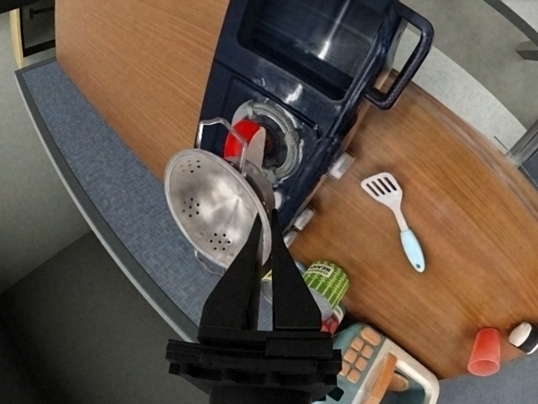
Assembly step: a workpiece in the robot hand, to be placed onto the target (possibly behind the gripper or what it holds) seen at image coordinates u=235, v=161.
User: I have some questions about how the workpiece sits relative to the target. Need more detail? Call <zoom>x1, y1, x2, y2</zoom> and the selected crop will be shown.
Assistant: <zoom>200, 90, 370, 260</zoom>
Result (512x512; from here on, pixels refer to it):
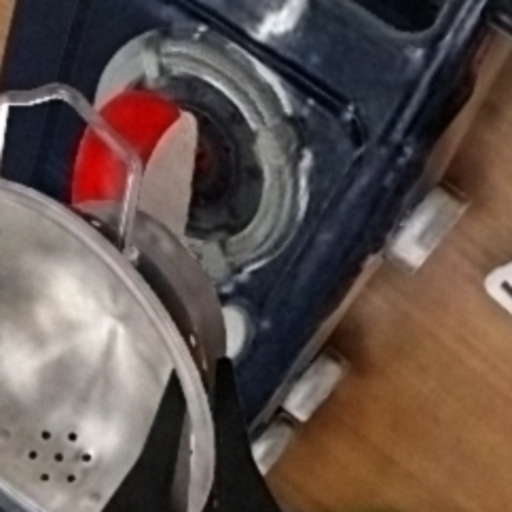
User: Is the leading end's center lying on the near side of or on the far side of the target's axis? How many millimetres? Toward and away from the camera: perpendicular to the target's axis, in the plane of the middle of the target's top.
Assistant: 16.0 mm to the near side
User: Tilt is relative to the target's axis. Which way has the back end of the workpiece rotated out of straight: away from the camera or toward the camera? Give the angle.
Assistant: Toward the camera, 4°
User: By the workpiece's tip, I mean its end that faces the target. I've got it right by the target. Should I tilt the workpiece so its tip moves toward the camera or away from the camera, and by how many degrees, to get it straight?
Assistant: Tip toward the camera, 4°
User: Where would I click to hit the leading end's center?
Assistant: (128,308)
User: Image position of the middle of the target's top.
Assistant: (104,215)
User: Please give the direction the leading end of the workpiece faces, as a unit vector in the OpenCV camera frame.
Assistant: [0.53, -0.47, 0.71]
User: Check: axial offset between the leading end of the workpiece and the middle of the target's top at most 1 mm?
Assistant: no
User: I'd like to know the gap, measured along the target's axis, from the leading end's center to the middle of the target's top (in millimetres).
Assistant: 23.6
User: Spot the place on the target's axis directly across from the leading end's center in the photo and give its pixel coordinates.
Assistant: (47,248)
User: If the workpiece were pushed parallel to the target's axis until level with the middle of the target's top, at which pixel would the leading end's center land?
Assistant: (183,270)
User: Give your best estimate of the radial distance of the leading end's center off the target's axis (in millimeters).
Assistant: 29.8
